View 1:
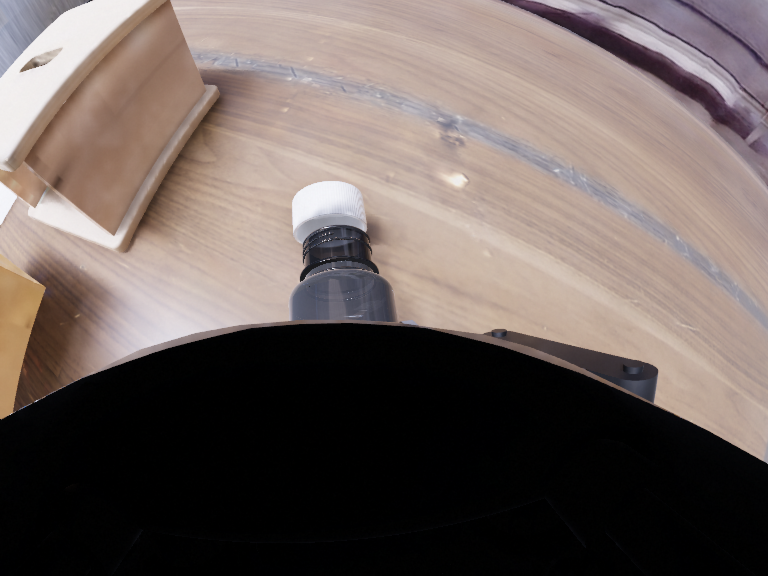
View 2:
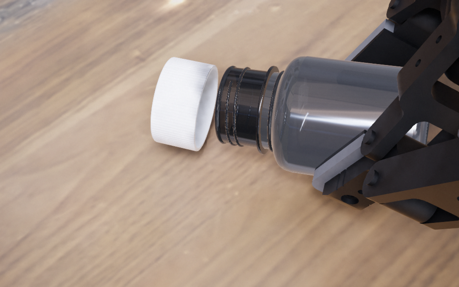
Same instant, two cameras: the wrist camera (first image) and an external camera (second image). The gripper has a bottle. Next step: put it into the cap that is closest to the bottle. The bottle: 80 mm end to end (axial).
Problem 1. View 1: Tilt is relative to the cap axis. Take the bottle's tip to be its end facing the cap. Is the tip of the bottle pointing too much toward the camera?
No
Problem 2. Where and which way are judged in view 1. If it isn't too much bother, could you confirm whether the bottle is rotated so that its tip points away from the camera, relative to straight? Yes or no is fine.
Yes
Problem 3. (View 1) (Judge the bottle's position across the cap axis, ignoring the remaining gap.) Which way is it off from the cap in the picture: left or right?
Right
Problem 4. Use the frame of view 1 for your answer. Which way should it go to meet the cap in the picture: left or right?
Left
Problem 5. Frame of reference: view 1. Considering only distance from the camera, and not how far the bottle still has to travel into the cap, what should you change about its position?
Move it farther from the camera
